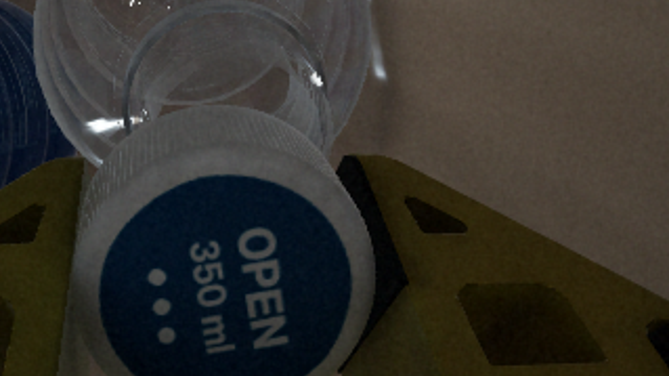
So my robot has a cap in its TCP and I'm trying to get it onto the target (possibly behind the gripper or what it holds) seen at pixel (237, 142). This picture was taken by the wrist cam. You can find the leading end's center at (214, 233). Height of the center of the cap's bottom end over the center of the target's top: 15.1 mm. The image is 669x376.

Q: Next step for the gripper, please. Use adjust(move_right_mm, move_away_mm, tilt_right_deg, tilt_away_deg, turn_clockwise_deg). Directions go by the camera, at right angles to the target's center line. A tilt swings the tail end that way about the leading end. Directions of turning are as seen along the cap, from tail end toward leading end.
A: adjust(5.7, -3.7, 0, 5, 0)
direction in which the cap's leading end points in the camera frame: [-0.09, -0.29, 0.95]
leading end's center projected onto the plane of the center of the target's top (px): (202, 178)
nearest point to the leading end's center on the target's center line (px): (255, 192)
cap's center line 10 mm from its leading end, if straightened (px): (224, 281)
